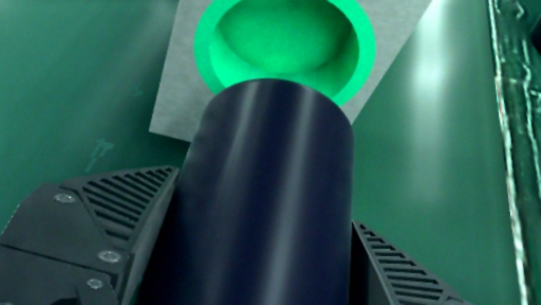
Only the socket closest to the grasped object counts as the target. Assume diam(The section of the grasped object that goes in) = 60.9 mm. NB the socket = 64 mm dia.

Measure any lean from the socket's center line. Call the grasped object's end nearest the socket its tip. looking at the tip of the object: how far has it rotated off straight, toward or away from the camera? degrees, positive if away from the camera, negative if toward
+2°
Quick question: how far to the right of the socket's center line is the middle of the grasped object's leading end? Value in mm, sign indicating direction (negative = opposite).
-2.2
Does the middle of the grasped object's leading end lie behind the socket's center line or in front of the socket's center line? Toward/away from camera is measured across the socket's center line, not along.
Behind
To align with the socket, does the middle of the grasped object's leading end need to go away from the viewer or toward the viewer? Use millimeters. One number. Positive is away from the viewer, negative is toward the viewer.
-8.8
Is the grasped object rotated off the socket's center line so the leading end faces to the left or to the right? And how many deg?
Right, 6°
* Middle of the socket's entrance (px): (284, 56)
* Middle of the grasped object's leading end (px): (276, 140)
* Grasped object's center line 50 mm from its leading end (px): (254, 248)
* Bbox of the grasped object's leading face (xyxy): [199, 76, 355, 190]
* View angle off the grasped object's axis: 45°
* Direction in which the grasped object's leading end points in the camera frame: [0.15, -0.71, 0.69]
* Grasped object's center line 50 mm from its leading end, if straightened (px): (272, 252)
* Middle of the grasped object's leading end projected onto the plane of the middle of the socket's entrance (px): (278, 72)
